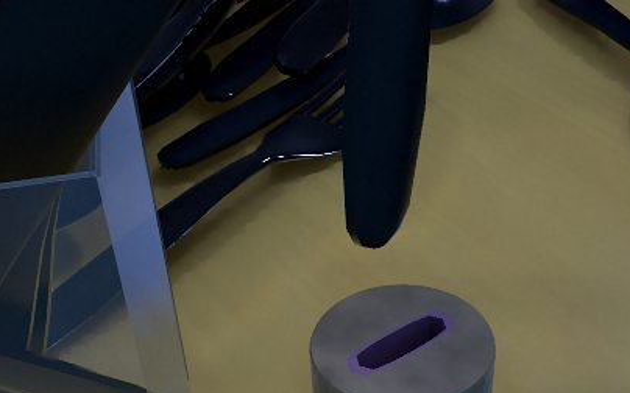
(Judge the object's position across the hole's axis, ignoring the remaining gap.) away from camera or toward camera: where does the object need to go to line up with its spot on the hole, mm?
toward camera, 4.1 mm
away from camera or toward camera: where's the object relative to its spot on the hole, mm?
away from camera, 4.1 mm
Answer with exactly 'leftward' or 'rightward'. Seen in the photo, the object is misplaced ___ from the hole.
leftward
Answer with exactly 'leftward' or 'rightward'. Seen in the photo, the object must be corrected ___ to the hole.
rightward
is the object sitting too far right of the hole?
no
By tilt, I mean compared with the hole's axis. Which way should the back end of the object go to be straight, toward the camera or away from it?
Away from the camera, by 4°.
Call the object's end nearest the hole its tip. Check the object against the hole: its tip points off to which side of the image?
Left
